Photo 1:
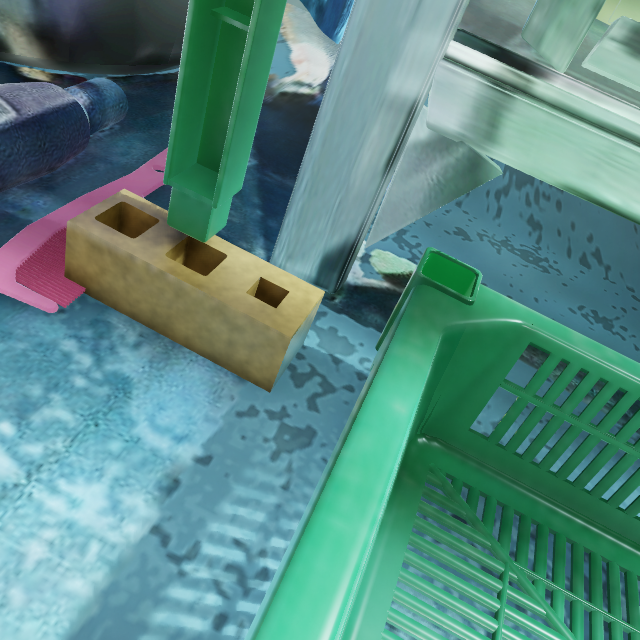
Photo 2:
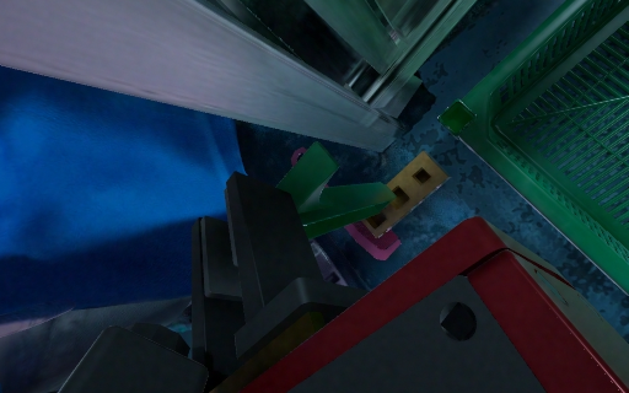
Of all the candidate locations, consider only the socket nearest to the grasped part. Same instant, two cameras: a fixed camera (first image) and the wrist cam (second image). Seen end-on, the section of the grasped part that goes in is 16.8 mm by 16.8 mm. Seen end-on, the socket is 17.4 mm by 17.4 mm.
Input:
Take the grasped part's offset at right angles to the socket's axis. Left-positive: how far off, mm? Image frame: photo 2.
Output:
10 mm
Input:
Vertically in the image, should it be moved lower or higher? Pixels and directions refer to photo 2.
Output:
Lower
